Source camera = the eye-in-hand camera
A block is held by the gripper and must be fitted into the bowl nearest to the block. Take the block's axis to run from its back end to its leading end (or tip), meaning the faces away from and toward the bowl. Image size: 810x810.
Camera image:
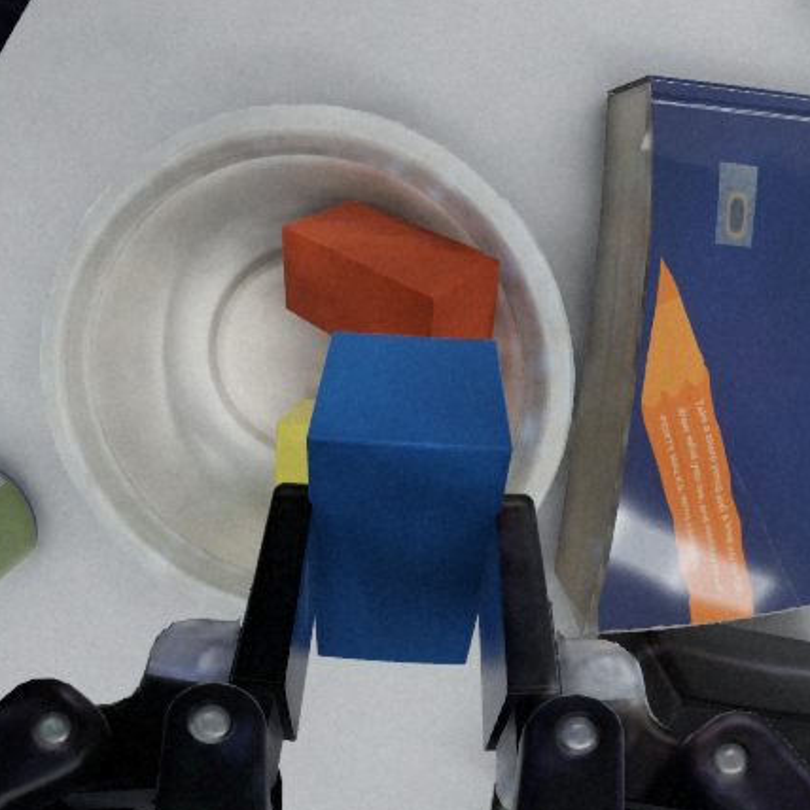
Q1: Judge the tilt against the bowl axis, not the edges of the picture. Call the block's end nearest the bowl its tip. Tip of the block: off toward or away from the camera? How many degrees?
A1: Toward, 22°

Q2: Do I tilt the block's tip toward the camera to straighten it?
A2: No.

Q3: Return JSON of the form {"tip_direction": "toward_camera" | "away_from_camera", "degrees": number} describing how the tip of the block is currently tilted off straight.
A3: {"tip_direction": "toward_camera", "degrees": 22}

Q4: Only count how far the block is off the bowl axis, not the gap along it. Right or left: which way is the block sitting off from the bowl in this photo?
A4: right
